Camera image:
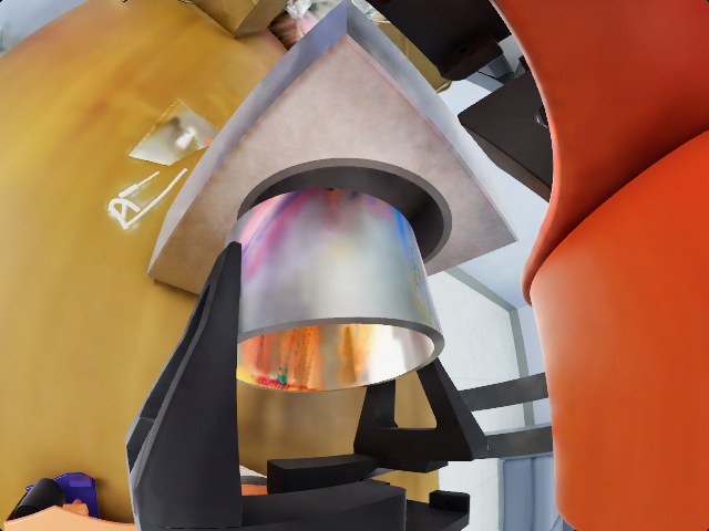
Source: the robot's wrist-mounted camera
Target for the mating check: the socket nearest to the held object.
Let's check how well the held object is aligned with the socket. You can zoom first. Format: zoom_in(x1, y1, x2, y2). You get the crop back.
zoom_in(130, 80, 540, 490)
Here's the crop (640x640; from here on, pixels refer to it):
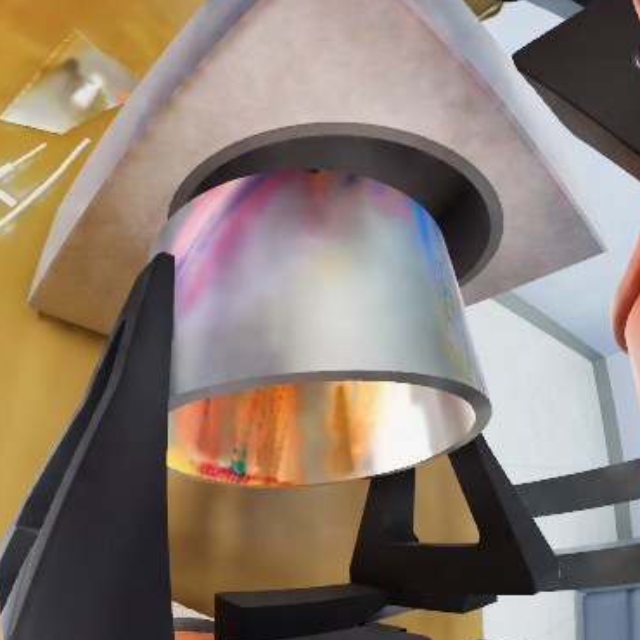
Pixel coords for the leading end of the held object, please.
(298, 285)
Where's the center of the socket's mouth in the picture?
(335, 249)
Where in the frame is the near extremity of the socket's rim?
(345, 134)
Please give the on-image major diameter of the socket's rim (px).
311 px
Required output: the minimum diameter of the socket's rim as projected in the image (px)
181 px
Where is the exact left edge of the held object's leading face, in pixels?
(152, 294)
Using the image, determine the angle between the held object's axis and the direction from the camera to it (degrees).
54 deg
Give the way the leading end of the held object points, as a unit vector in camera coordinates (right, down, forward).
[-0.12, -0.81, 0.57]
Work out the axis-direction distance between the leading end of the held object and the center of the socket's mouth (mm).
7.2 mm
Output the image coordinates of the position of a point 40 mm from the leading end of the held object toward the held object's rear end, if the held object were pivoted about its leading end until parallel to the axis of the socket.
(294, 427)
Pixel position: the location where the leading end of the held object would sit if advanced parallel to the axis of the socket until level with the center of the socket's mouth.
(299, 263)
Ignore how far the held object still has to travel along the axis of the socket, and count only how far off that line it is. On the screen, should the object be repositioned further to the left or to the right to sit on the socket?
It should be repositioned further to the right.
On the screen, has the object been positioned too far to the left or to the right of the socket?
It has been positioned too far to the left.
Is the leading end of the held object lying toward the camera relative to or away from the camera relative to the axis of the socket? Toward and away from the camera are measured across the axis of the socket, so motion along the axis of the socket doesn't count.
Away
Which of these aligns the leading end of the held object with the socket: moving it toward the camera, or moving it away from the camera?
Toward
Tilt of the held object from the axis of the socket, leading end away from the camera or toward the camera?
Away
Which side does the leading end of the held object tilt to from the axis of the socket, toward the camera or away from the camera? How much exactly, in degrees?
Away, 7 deg
